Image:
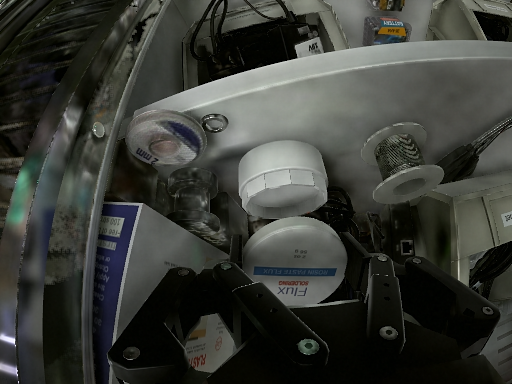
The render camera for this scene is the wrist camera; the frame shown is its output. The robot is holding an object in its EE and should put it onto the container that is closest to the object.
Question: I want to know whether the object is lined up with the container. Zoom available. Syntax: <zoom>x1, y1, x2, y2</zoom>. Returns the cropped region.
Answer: <zoom>200, 160, 370, 330</zoom>
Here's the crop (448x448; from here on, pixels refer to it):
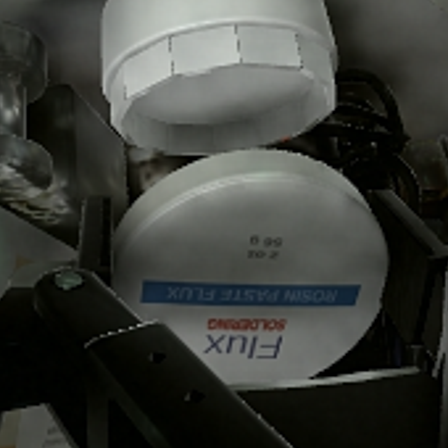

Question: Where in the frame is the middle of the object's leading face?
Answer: (243, 267)

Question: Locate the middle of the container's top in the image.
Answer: (226, 116)

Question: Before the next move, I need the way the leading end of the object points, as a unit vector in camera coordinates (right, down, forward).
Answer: [-0.04, -0.37, 0.93]

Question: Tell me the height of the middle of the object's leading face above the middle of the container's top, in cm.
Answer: 3.9

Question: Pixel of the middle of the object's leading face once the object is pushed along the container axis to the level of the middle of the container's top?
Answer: (225, 116)

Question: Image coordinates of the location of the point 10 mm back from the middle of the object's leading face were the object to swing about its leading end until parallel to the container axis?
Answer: (248, 309)

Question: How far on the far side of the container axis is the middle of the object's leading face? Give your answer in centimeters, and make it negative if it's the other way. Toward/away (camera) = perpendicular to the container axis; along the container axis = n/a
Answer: 0.0

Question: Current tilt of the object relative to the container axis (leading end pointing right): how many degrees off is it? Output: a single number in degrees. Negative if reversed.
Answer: -5

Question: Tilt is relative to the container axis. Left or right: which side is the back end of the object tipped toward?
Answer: Right

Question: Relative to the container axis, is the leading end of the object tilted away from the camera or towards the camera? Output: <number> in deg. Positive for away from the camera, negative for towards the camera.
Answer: +42
